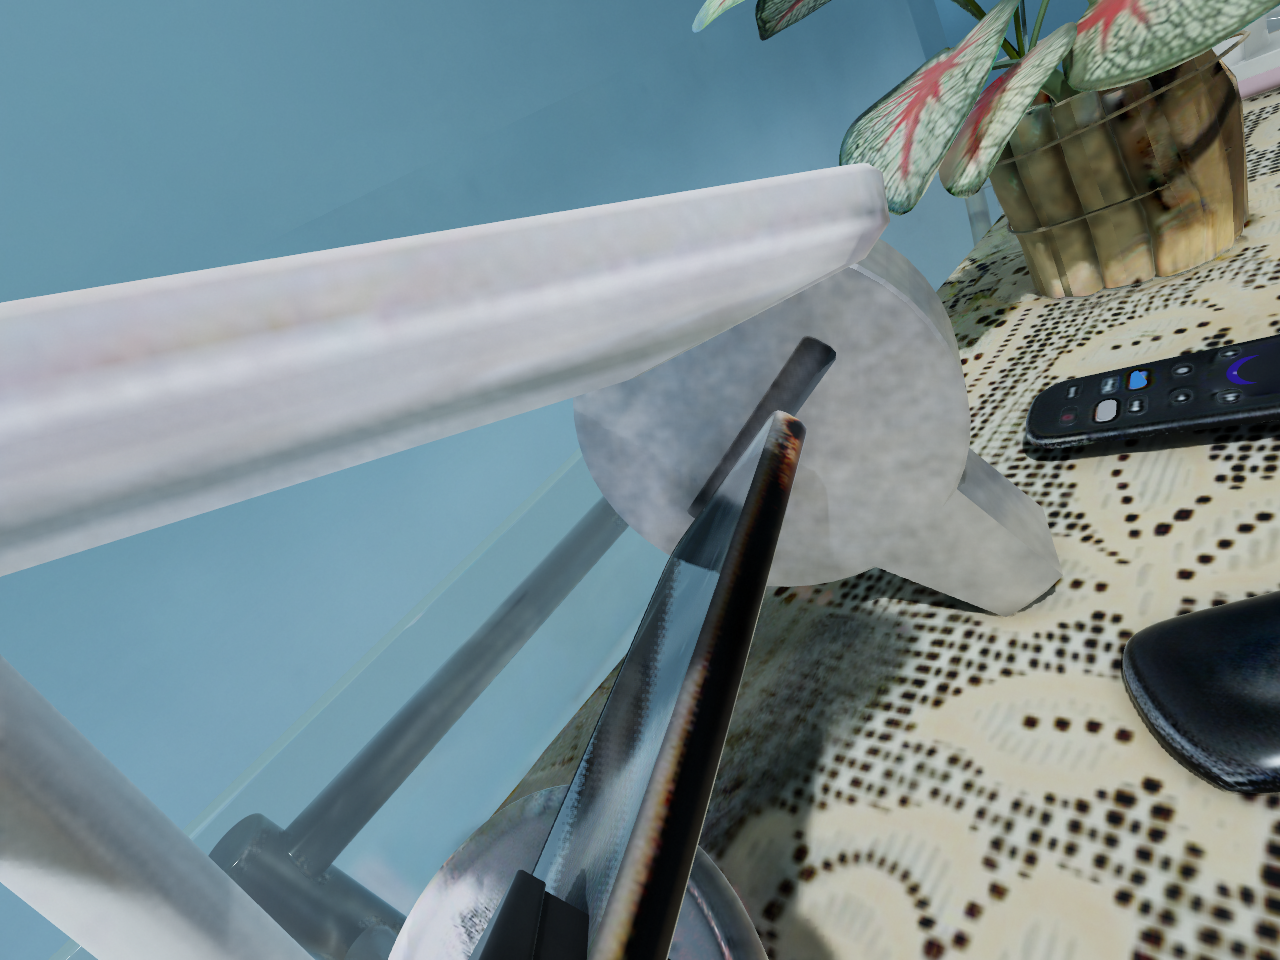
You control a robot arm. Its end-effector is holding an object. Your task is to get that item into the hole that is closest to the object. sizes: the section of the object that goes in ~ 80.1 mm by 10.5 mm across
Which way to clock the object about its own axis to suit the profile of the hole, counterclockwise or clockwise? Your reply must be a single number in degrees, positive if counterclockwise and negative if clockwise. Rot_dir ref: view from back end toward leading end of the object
0
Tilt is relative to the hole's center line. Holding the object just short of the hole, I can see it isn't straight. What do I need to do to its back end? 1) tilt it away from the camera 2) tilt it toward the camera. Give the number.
2
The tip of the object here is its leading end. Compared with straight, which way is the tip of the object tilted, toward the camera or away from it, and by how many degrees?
Toward the camera, 4°
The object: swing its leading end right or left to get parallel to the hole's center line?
Left
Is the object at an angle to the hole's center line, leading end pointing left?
No
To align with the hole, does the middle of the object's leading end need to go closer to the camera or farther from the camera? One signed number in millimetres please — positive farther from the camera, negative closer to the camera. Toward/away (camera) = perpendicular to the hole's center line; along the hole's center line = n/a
-11.1
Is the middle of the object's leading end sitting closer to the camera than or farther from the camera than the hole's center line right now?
Farther
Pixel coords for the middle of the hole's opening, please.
(754, 442)
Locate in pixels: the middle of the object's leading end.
(733, 490)
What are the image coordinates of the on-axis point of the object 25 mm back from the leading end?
(713, 543)
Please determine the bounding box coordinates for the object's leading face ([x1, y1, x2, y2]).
[680, 412, 798, 553]
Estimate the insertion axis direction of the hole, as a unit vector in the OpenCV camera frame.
[0.29, -0.56, 0.78]
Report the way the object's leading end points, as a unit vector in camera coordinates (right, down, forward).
[0.33, -0.61, 0.72]
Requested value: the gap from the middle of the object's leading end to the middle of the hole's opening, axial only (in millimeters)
13.9
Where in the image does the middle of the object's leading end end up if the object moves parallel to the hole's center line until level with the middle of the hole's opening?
(740, 467)
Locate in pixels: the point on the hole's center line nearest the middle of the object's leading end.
(746, 465)
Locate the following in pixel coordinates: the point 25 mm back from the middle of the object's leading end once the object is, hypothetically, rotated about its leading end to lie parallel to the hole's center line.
(717, 539)
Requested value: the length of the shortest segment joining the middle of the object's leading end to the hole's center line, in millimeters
11.2
